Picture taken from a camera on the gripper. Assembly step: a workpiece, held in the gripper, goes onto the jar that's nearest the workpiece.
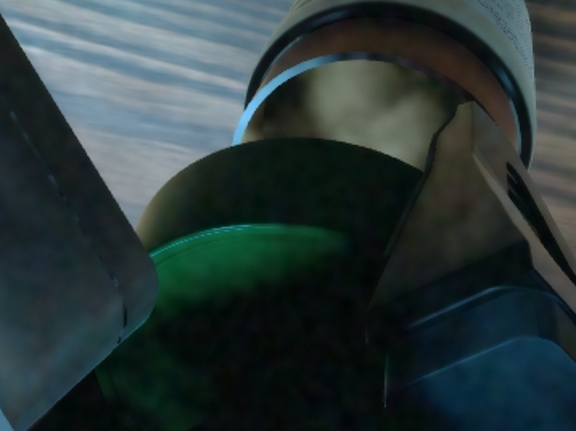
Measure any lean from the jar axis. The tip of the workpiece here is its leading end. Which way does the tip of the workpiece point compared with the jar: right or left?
Left
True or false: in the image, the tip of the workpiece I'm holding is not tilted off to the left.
False
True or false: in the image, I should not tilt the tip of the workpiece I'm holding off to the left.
True
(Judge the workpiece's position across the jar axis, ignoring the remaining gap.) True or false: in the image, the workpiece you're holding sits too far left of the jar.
True
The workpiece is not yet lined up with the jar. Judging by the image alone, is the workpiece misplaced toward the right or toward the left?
Toward the left
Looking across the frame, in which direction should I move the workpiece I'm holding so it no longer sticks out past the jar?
To the right.
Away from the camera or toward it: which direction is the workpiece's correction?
Toward the camera.
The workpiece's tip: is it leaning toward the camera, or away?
toward
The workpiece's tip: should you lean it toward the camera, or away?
away
